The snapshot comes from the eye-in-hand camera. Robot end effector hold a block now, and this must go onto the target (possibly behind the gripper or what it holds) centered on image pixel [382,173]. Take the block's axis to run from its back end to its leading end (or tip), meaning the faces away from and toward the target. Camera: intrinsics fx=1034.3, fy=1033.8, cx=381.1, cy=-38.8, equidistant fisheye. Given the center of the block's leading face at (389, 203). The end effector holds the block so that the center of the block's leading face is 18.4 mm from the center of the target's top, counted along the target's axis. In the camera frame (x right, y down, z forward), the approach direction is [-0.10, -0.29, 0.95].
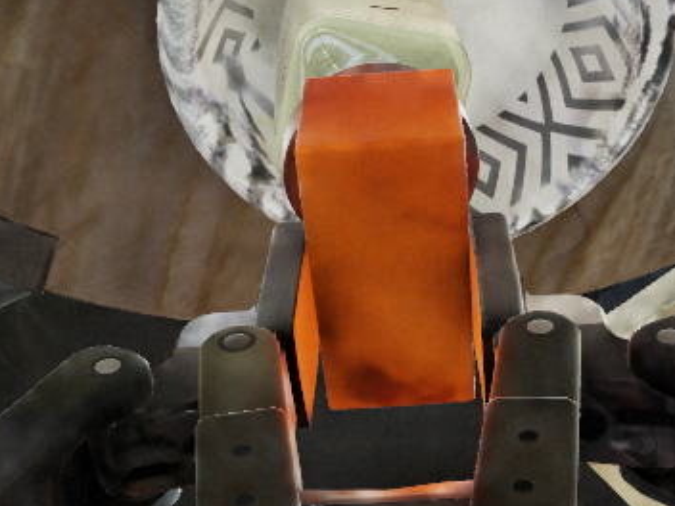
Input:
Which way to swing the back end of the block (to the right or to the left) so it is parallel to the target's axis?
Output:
right
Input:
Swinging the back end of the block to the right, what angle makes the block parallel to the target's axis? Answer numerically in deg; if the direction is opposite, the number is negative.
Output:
5
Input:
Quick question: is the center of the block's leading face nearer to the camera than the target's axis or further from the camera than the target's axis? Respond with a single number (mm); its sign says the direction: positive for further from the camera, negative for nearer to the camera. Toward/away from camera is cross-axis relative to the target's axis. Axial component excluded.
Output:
-3.2
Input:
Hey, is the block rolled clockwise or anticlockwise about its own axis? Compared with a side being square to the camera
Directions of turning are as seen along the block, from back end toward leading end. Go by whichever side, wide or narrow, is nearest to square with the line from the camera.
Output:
anticlockwise
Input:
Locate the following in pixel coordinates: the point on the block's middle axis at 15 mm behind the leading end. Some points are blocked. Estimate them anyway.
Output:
(390, 244)
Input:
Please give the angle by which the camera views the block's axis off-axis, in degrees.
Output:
32
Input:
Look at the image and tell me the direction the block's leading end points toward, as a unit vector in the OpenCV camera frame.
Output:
[-0.01, -0.31, 0.95]
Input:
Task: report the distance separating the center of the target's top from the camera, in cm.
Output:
22.8 cm
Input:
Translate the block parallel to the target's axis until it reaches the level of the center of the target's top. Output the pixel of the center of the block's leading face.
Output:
(380, 161)
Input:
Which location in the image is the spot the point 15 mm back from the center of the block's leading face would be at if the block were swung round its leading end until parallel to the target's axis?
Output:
(397, 243)
